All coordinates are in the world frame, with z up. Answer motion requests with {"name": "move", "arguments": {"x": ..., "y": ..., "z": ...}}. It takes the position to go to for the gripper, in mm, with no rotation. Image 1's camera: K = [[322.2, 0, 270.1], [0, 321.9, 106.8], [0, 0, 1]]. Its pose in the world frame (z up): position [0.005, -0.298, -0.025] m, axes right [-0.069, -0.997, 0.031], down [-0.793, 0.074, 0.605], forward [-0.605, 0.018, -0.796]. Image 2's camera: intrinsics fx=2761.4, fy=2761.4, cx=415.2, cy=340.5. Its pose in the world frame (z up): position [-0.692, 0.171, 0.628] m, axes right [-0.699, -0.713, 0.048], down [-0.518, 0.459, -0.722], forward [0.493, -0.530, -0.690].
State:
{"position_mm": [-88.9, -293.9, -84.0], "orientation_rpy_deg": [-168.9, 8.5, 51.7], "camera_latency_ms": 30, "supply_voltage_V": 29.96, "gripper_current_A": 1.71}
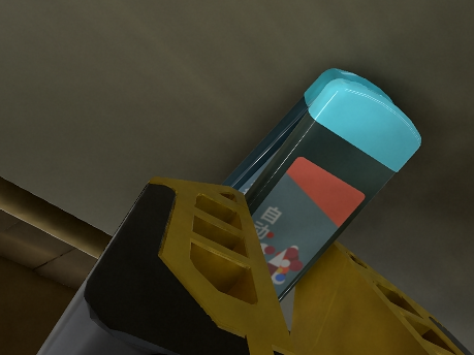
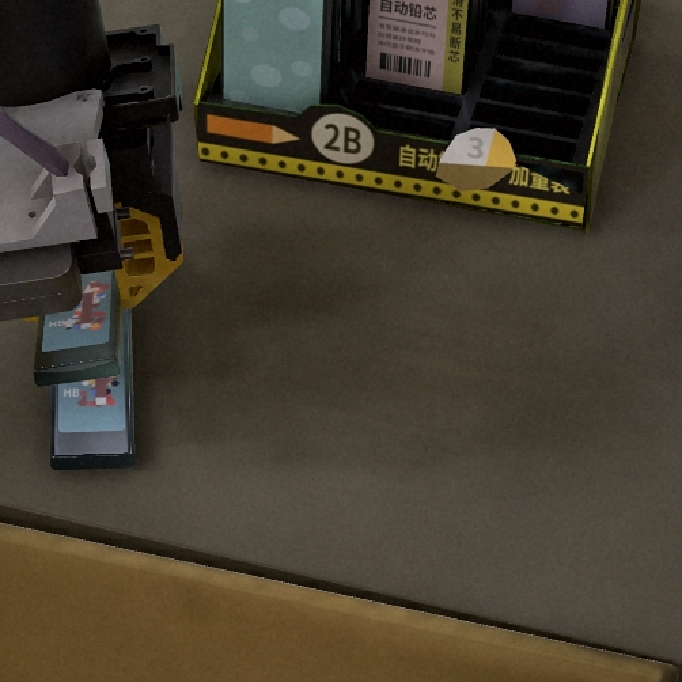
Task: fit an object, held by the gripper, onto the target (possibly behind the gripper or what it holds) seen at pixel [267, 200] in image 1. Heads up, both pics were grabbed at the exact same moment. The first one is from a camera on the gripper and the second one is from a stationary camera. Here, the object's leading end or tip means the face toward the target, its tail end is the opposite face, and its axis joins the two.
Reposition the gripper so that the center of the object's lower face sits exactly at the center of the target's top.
{"name": "move", "arguments": {"x": -92.8, "y": -293.9, "z": -100.2}}
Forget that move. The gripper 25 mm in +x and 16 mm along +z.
{"name": "move", "arguments": {"x": -63.9, "y": -293.9, "z": -68.0}}
